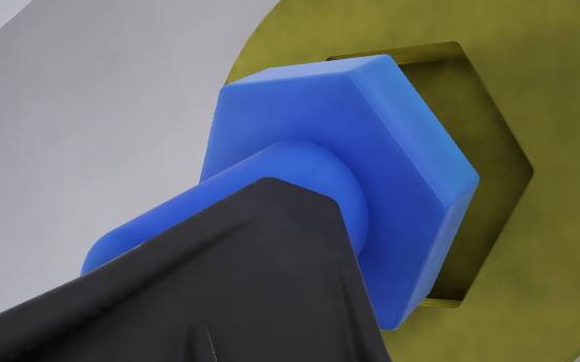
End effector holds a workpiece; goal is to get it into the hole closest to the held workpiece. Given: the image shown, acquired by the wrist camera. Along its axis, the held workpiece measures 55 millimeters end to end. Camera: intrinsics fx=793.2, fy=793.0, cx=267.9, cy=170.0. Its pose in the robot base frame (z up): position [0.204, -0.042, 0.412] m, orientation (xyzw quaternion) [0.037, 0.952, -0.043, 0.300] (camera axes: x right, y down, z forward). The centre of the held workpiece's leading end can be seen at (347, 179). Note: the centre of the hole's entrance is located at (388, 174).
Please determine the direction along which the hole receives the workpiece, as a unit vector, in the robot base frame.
[0.00, 0.00, -1.00]

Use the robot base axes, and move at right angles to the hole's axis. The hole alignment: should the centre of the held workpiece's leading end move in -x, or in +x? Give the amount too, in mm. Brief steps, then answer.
Move down in the image ≈ -1.6 mm, along [0.19, 0.98, 0.00]
Move away from the camera ≈ -1.8 mm, along [0.98, -0.19, 0.00]
x: -1.6 × 0.19 + -1.8 × 0.98 = -2.1 mm
=> -x, 2.1 mm

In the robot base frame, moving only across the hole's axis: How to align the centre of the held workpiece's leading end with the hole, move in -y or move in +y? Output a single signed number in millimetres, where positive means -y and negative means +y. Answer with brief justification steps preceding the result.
Move down in the image ≈ -1.6 mm, along [0.19, 0.98, 0.00]
Move away from the camera ≈ -1.8 mm, along [0.98, -0.19, 0.00]
y: -1.6 × 0.98 + -1.8 × -0.19 = -1.2 mm
=> 1.2

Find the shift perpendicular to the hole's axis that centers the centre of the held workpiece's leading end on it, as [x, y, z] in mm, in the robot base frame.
[-2.1, -1.2, 0.0]

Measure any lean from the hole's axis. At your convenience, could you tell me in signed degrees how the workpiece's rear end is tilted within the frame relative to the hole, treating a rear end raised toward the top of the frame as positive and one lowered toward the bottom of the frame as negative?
-22°

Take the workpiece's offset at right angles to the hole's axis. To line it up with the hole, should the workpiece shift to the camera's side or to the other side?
the camera's side

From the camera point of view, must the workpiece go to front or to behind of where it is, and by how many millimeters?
To front, 1.8 mm

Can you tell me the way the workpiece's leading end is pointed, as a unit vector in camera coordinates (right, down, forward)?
[0.55, -0.31, 0.77]

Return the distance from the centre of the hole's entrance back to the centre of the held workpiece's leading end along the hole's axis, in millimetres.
12.0 mm

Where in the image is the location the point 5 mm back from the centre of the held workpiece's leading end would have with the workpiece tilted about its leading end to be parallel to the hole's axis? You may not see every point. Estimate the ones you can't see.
(333, 177)

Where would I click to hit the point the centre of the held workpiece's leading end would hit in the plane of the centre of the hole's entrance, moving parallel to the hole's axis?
(378, 182)
